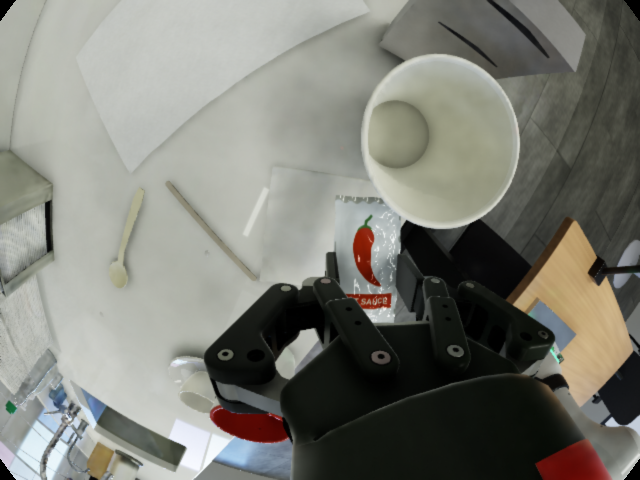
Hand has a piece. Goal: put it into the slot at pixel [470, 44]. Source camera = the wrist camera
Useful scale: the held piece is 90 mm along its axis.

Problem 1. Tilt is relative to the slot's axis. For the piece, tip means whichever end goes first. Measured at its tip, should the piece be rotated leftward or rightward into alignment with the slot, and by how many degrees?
Rightward, 28°
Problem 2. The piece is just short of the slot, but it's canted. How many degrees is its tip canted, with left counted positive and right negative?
+28°
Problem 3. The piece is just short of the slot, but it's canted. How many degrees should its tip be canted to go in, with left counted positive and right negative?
-28°
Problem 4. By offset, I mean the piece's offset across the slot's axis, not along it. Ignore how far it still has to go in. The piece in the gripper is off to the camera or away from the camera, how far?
Away from the camera, 17.7 mm.
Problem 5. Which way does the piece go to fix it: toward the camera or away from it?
Toward the camera, 17.7 mm.
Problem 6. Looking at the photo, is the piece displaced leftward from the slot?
Yes
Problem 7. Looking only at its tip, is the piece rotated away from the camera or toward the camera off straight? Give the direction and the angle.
Away from the camera, 14°
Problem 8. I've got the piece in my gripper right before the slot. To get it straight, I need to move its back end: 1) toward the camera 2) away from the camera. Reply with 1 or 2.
2
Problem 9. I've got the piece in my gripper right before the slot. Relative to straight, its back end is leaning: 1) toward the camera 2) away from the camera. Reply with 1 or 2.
1
